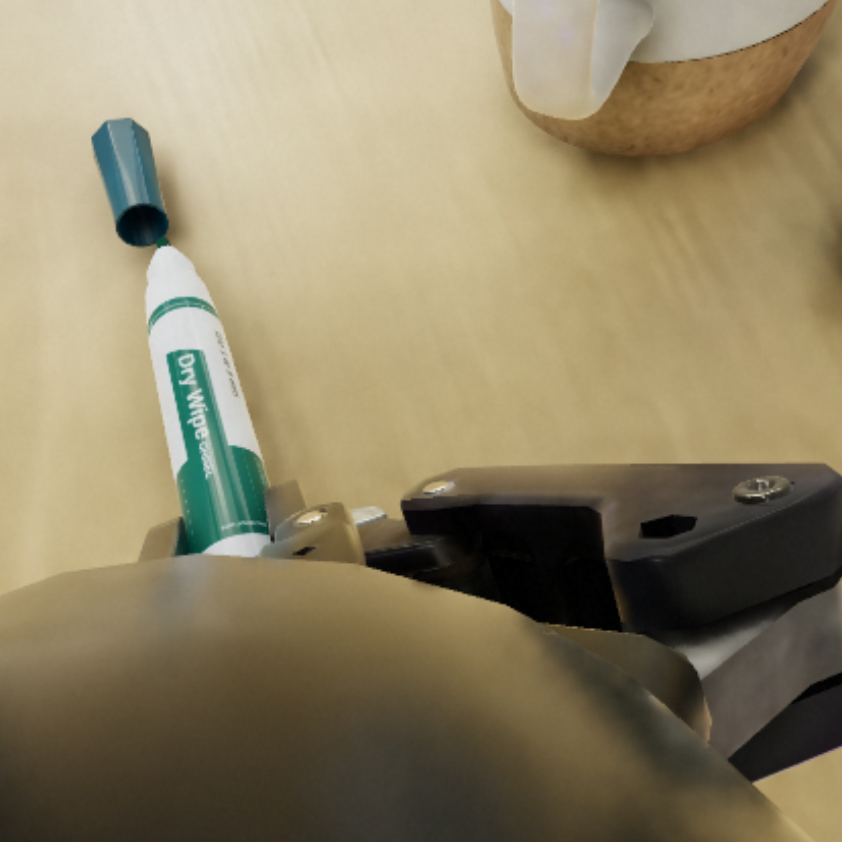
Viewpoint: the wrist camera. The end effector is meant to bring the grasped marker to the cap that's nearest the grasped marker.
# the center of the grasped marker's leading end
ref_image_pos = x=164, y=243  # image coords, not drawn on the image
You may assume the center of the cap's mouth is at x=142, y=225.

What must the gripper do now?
Swing the grasped marker's tail end 9 deg away from the viewer, pivoting on its leading end. Shift the grasped marker 4 mm to the left. Then guide it straight in.
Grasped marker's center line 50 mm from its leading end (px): x=193, y=363
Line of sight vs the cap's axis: 40 deg
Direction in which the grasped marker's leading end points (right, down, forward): [-0.23, -0.77, 0.60]
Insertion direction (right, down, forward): [-0.26, -0.85, 0.46]
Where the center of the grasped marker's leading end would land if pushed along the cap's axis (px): x=156, y=217
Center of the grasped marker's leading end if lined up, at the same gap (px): x=149, y=252
